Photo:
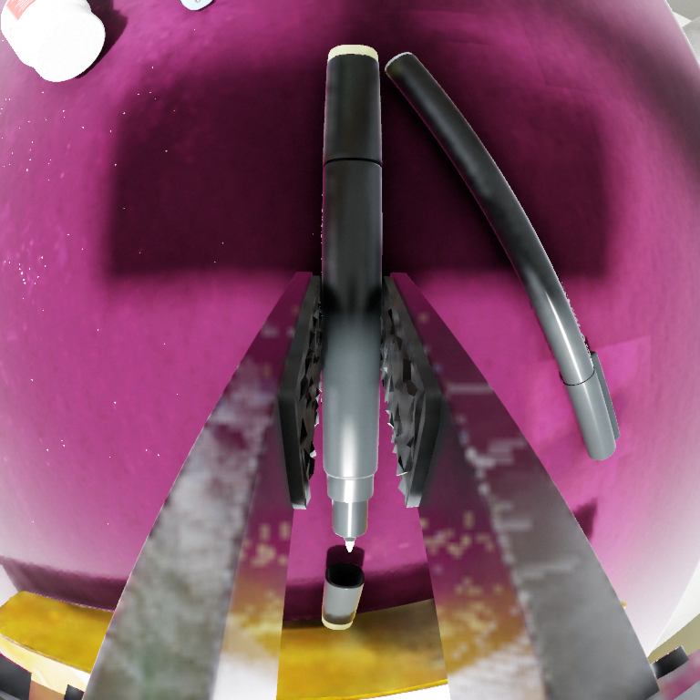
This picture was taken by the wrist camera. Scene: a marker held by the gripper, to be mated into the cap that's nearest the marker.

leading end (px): [349, 550]
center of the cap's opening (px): [345, 574]
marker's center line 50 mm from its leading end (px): [350, 393]
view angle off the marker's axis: 50 deg
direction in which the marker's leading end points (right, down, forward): [-0.01, 0.99, 0.13]
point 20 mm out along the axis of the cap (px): [352, 531]
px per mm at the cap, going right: 2.9
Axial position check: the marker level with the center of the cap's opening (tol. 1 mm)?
no
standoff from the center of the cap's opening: 17.4 mm
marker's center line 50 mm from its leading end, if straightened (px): [374, 396]
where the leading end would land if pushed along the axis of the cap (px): [343, 587]
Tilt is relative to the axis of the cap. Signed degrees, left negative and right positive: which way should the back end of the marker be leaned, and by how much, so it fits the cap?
+7°
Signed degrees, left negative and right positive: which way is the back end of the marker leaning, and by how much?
-7°
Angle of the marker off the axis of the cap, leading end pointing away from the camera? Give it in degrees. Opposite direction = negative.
-1
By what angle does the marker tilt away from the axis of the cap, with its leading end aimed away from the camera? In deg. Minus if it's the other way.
-1
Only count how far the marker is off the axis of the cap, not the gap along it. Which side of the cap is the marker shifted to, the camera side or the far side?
The camera side, 6.8 mm.
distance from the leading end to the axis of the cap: 6.8 mm
